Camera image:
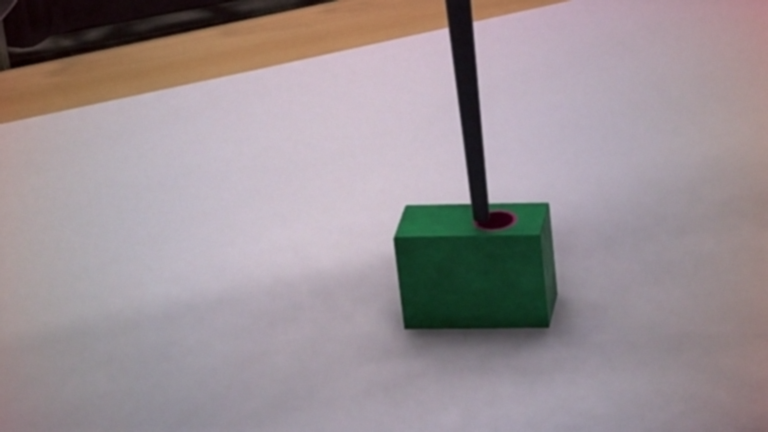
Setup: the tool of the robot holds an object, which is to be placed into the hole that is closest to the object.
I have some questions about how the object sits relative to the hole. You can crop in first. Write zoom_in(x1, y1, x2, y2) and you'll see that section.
zoom_in(410, 140, 520, 250)
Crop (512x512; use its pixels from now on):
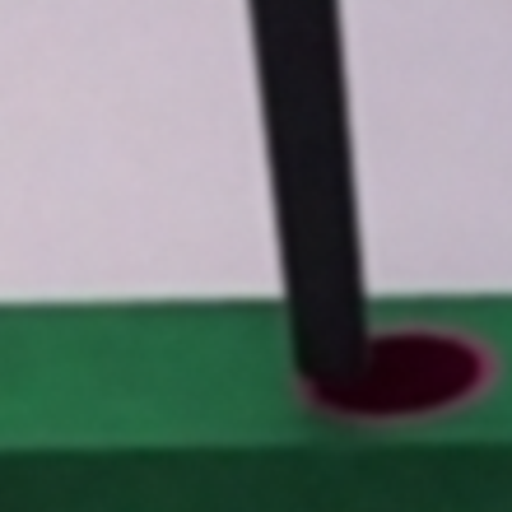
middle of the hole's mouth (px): (396, 374)
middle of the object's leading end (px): (333, 374)
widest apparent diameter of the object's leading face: 80 px
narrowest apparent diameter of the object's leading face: 37 px
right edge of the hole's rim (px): (481, 365)
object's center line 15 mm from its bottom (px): (312, 176)
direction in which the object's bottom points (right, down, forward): [0.11, 0.88, 0.46]
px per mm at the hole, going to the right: 14.8
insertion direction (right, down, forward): [0.11, 0.89, 0.45]
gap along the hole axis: 1.7 mm
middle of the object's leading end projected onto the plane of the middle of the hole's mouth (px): (335, 396)
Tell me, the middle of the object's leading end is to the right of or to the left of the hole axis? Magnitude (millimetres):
4.2 mm left
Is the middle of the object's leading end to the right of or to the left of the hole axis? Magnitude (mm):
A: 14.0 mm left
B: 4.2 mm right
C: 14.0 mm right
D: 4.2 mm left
D
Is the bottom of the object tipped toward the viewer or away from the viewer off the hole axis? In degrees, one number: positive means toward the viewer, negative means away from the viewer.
-1
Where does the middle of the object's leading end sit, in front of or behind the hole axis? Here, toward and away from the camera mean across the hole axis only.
in front
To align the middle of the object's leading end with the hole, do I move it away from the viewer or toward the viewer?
away
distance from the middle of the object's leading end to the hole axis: 4.9 mm
